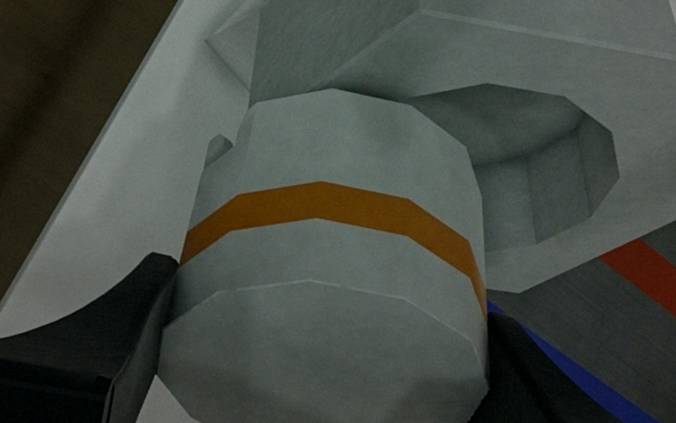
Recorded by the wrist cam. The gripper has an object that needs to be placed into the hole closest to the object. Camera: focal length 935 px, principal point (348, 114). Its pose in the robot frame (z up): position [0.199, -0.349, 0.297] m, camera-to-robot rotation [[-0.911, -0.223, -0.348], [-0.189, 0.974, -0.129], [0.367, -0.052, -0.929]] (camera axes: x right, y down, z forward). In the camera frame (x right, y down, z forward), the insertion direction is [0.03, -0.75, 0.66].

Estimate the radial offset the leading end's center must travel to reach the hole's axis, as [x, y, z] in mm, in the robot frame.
[-30.8, -3.6, 9.9]
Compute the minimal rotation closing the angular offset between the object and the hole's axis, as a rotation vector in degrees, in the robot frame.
[-4, -2, 4]
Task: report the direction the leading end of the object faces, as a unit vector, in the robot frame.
[-0.16, -0.77, -0.61]
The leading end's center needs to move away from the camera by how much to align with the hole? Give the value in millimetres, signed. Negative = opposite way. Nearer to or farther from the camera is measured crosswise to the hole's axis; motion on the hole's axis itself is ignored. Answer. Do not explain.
+5.4
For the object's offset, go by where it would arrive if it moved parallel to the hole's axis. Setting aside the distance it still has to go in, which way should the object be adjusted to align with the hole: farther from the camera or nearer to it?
Farther
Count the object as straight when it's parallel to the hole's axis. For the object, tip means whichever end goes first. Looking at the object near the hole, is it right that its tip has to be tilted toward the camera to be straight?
Yes
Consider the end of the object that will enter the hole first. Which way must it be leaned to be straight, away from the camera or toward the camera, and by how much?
Toward the camera, 6°
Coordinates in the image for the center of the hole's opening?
(478, 178)
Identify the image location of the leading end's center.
(339, 192)
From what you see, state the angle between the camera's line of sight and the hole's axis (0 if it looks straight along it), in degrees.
53°
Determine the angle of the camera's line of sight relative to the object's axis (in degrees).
48°
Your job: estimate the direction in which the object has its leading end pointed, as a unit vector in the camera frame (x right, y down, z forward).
[0.07, -0.69, 0.72]
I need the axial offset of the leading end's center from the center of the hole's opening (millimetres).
7.5 mm
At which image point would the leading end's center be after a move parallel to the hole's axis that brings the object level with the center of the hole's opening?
(340, 166)
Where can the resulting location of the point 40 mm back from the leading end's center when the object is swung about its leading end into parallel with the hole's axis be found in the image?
(332, 354)
